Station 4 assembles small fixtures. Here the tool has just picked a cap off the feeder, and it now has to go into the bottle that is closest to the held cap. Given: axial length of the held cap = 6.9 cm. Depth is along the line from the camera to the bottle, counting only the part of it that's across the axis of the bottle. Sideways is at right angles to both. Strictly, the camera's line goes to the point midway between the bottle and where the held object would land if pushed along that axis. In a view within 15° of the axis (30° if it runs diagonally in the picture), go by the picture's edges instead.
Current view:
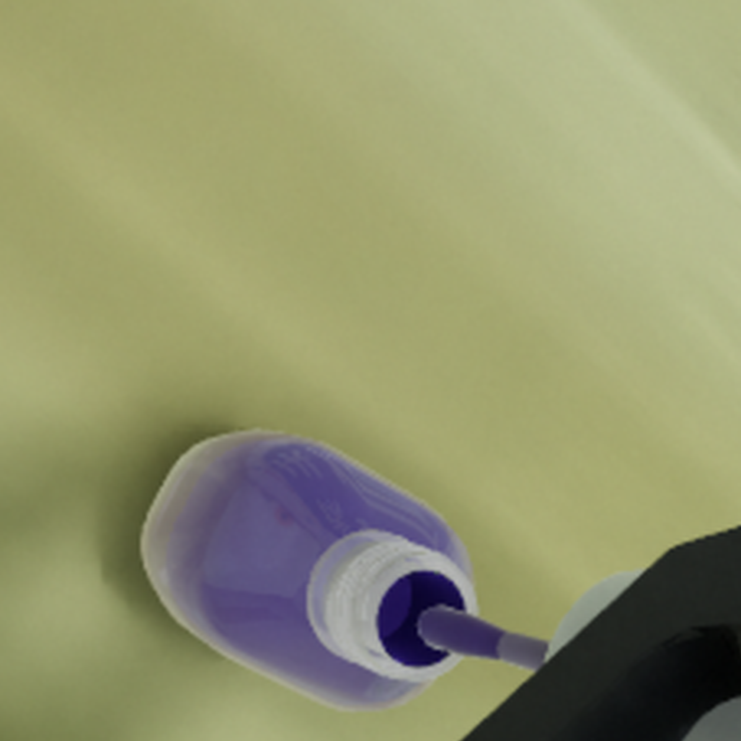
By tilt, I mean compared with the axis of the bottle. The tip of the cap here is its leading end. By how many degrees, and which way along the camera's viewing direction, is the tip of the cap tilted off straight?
7° toward the camera
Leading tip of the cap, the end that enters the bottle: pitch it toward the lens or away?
Away
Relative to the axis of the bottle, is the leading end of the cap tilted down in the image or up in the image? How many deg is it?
Down, 4°
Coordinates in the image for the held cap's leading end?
x=430, y=624
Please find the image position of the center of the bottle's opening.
x=422, y=619
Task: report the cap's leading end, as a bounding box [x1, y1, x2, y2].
[411, 602, 448, 645]
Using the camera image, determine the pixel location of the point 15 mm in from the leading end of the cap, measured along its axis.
x=528, y=652
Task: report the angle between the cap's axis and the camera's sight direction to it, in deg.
34°
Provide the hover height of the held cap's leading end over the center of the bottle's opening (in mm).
2.1 mm
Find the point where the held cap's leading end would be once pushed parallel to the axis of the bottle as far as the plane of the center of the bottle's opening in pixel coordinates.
x=420, y=620
